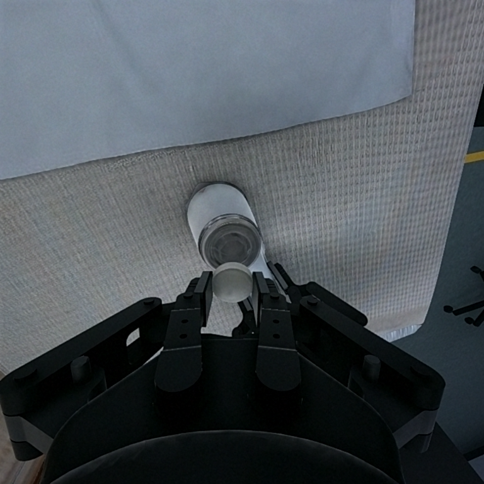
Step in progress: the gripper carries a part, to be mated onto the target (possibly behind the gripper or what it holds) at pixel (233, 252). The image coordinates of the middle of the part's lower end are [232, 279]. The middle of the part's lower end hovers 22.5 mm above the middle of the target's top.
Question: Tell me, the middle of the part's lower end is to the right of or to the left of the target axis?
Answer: left
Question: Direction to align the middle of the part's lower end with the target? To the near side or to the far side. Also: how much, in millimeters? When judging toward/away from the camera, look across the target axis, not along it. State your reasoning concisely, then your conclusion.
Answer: Leading end at [232, 279], target at [233, 252]
Gap along the axis ≈ 22.5 mm
Pushed straight on, it lands at [228, 264]
Its miss has a component of 9.9 px to the far side
Scale that way ≈ 1.04 px/mm
Offset = 9.9 / 1.04 = 9.5 mm
So: near side, 9.5 mm
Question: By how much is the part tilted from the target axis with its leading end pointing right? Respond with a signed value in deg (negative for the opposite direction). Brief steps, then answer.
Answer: Leading end at [232, 279]
10 mm back along its center line: [232, 287]
If it were straight, that would be at [234, 287]
The difference has a component of 2.4 px left
At about 1.42 px/mm, that's 2.4 / 1.42 = 1.7 mm
Its tail end leans asin(1.7 / 10) = 10° that way, so its leading end points right
So: 10
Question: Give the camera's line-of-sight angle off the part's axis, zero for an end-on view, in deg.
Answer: 35°
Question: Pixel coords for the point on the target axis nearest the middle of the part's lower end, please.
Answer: [238, 266]
